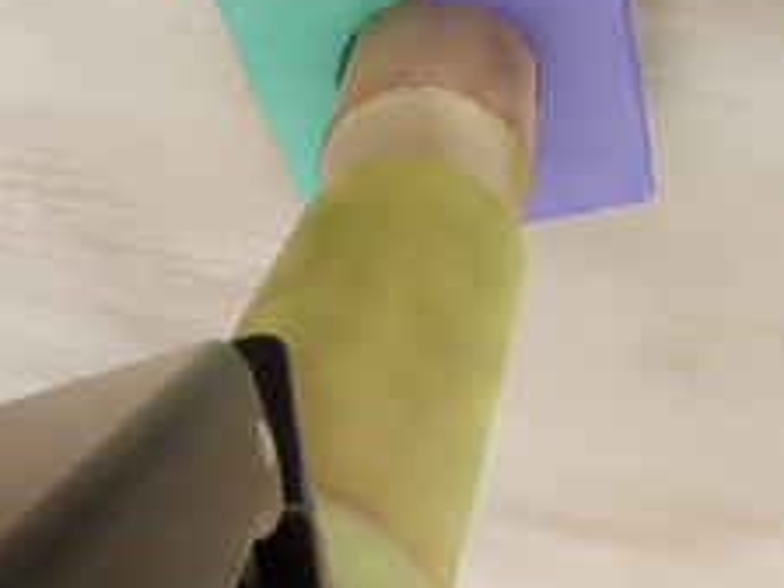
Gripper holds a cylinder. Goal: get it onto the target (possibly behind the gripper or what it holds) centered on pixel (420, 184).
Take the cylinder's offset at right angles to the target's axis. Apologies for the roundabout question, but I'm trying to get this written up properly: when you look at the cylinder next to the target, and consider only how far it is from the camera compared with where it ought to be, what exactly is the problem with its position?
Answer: It's too close to the camera
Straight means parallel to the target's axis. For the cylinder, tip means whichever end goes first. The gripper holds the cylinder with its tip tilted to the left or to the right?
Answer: The tip is tilted to the right.
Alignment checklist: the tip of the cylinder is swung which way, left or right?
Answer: right
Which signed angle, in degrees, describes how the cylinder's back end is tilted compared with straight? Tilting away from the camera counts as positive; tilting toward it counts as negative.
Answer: -4°
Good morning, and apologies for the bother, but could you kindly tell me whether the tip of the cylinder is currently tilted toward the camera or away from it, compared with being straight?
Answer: Away
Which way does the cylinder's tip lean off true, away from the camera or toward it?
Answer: Away
